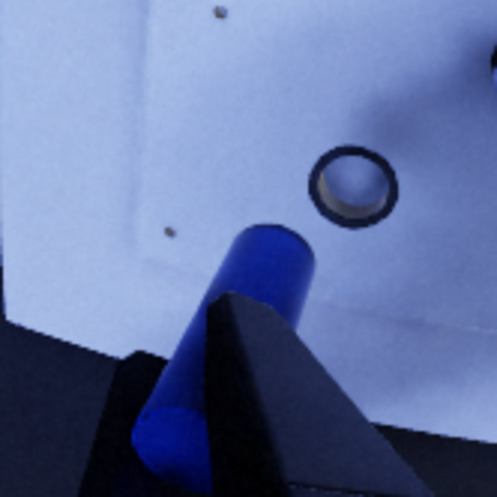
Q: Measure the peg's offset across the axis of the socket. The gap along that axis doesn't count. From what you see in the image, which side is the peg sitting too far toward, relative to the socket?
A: The left
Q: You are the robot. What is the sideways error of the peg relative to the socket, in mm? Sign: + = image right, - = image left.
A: -10.3 mm
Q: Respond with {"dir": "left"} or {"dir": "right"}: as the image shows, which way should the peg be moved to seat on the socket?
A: {"dir": "right"}
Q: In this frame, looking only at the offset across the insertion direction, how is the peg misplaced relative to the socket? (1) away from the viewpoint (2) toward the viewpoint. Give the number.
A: 2
